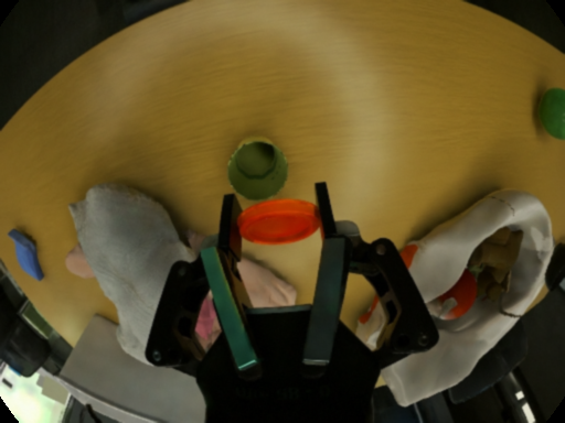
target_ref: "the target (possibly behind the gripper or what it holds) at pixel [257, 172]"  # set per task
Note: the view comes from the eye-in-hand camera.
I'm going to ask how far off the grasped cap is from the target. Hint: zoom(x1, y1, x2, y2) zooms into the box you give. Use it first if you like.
zoom(190, 60, 390, 260)
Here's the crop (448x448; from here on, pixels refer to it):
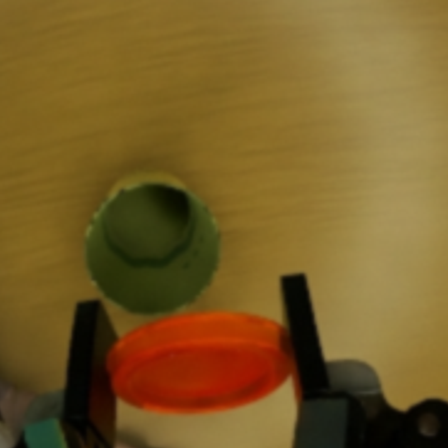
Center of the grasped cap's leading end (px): [200, 359]
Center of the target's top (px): [152, 251]
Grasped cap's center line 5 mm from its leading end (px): [202, 375]
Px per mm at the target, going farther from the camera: 2.9
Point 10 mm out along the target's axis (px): [150, 261]
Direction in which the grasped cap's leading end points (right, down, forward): [-0.10, -0.88, 0.46]
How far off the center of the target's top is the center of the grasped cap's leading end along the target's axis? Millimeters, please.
Can't tell exactly at this size: about 27 to 45 mm. A closer look would help.
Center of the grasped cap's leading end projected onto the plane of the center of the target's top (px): [196, 306]
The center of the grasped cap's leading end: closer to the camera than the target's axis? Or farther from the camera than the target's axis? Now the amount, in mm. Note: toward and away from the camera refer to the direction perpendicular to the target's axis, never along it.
19.3 mm farther
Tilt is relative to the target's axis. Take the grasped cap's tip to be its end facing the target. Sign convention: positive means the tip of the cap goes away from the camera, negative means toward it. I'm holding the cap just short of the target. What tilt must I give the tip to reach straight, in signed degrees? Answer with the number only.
35
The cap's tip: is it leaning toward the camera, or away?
toward
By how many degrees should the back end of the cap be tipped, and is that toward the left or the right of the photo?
4°, toward the left.
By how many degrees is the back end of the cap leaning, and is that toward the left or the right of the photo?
4°, toward the right.
